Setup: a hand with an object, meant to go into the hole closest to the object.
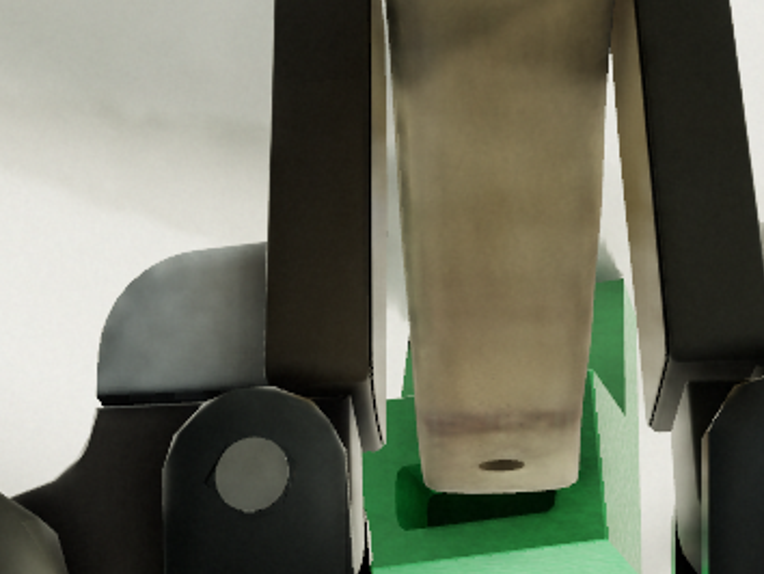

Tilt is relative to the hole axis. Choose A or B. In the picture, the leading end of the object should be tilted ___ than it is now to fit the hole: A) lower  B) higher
A
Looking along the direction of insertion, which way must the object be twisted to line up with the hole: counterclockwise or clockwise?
counterclockwise
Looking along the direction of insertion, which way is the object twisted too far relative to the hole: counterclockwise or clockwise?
clockwise
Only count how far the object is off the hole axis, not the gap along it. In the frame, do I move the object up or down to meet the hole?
down
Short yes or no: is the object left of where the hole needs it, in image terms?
No
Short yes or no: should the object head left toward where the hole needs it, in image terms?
Yes
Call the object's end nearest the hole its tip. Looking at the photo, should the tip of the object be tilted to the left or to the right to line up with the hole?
To the right.
